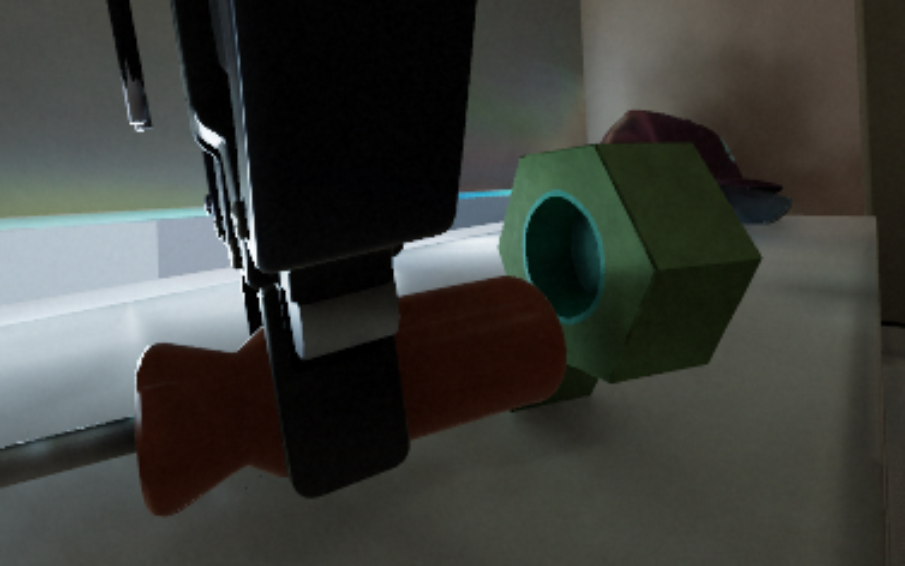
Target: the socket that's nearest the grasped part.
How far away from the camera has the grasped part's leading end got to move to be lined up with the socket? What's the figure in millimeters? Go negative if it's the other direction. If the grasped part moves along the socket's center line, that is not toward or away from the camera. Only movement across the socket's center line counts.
0

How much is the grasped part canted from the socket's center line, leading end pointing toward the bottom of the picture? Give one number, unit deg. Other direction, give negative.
-4

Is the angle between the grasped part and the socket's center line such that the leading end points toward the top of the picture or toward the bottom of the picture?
up

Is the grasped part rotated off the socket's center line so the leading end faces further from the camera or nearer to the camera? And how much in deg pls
further, 1°

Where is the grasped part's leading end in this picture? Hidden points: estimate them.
(534, 333)

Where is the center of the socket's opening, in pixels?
(558, 256)

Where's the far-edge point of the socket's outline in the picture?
(526, 263)

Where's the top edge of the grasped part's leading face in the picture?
(521, 278)

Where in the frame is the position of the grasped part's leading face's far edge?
(506, 333)

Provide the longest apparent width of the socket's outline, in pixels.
123 px

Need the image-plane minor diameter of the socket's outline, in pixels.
73 px

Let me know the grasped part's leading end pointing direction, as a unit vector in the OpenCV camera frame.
[0.92, -0.09, 0.38]

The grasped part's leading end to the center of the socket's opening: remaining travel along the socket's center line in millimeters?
12 mm

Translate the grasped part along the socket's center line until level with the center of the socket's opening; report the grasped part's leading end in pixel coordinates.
(573, 327)

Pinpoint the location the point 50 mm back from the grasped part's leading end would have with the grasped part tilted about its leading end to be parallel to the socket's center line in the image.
(337, 363)

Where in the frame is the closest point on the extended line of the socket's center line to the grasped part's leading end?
(521, 260)
